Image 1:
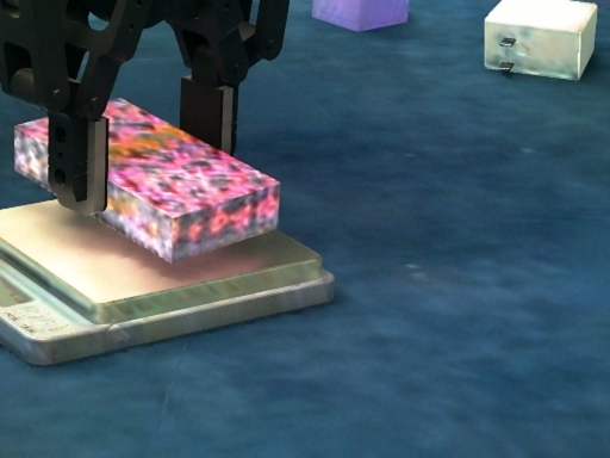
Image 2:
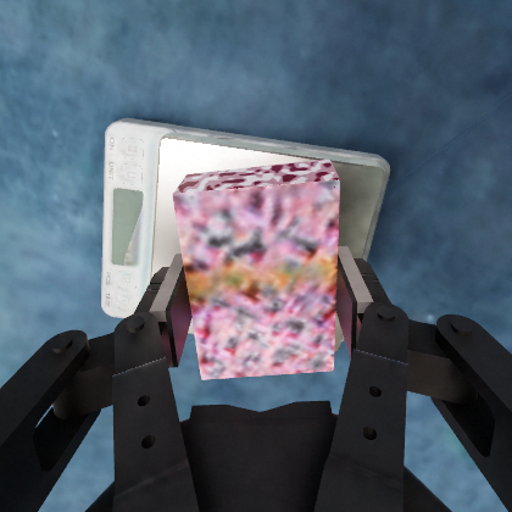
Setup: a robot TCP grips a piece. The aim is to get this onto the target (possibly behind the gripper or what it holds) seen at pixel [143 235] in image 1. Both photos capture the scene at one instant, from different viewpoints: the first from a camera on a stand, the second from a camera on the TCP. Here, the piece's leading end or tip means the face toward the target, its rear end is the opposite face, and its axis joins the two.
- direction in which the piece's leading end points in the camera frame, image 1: [-0.14, 0.90, 0.42]
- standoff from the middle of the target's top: 13.1 mm
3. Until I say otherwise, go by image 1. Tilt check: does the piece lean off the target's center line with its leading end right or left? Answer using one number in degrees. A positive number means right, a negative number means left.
-5
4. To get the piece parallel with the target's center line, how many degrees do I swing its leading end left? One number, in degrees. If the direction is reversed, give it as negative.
-5
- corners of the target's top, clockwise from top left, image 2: (158, 133), (388, 167), (339, 354), (145, 329)
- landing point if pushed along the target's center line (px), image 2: (262, 247)
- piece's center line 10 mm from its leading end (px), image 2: (262, 278)
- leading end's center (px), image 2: (262, 262)
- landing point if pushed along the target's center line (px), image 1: (141, 231)
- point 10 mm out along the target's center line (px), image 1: (144, 211)
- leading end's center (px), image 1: (142, 199)
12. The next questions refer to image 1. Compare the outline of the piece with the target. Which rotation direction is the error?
Counterclockwise
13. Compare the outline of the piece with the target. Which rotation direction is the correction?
Clockwise
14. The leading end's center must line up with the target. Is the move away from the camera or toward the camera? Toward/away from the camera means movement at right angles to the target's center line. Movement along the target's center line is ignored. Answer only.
toward
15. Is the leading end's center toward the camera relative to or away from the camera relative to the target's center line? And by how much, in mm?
4.6 mm away
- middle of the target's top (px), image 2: (257, 254)
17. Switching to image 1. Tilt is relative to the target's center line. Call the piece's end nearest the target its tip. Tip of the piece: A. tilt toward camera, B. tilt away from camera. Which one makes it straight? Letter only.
A
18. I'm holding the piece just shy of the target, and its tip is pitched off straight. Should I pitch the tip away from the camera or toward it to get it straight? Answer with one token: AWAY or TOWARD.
TOWARD
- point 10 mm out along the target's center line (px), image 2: (257, 266)
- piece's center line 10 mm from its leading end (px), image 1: (145, 175)
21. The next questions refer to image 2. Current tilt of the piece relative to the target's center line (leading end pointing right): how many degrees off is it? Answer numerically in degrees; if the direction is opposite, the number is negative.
-1
